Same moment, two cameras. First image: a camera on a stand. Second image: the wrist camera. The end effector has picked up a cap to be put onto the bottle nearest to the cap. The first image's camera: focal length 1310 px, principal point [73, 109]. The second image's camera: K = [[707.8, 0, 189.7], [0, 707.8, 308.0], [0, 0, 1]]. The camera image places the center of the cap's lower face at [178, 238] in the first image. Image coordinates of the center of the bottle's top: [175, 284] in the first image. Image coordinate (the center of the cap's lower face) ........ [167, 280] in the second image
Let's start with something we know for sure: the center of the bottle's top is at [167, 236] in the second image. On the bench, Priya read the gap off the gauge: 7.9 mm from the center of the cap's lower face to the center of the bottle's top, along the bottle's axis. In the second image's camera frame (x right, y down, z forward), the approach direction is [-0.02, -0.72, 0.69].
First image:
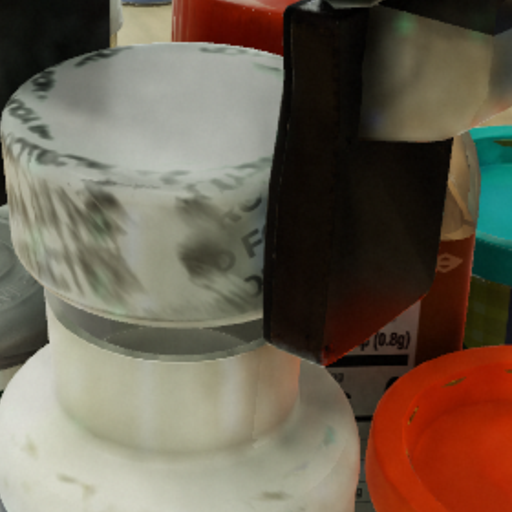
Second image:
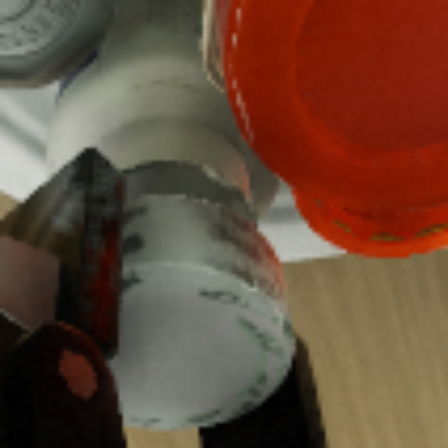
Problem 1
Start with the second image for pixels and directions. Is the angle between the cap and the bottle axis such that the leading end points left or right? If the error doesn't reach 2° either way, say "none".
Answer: none

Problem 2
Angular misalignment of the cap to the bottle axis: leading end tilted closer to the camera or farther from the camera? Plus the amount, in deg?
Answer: closer, 1°

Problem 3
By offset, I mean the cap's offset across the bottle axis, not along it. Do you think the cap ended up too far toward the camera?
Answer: No
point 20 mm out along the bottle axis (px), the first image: [175, 133]
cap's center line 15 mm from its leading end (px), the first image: [178, 121]
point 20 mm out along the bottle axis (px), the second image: [167, 321]
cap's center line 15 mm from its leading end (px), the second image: [166, 349]
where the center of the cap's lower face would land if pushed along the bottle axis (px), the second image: [167, 248]
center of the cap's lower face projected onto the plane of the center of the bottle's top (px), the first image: [178, 297]

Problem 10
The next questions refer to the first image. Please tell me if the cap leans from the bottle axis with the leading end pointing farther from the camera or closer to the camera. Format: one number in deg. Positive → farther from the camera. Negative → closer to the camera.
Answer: 1
